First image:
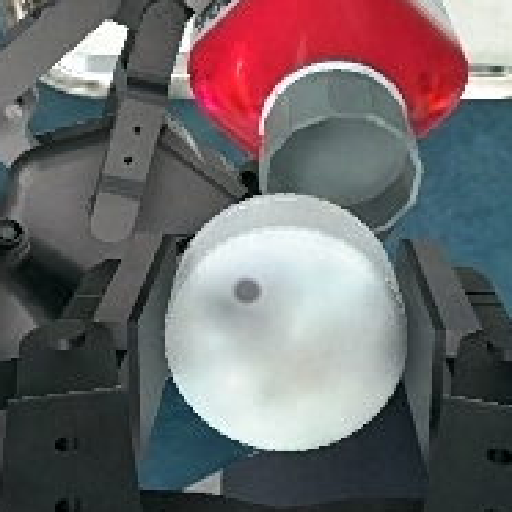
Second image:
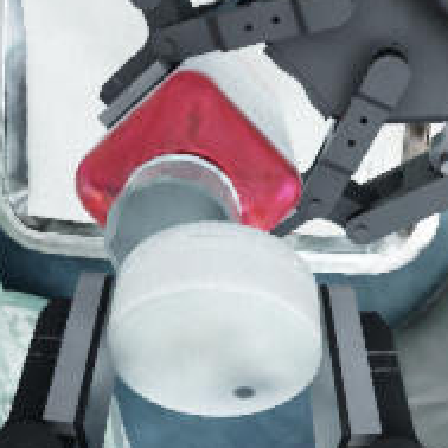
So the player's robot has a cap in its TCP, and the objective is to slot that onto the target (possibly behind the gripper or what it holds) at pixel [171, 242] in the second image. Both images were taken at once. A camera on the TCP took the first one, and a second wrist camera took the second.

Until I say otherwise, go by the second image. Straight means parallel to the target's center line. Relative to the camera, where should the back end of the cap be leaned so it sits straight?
Toward the camera
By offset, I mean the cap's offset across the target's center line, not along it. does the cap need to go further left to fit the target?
yes
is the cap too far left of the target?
no
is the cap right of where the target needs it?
yes
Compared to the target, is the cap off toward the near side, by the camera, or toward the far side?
Toward the near side, 3.9 mm.
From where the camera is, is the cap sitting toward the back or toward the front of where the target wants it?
front
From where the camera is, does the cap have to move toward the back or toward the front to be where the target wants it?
back
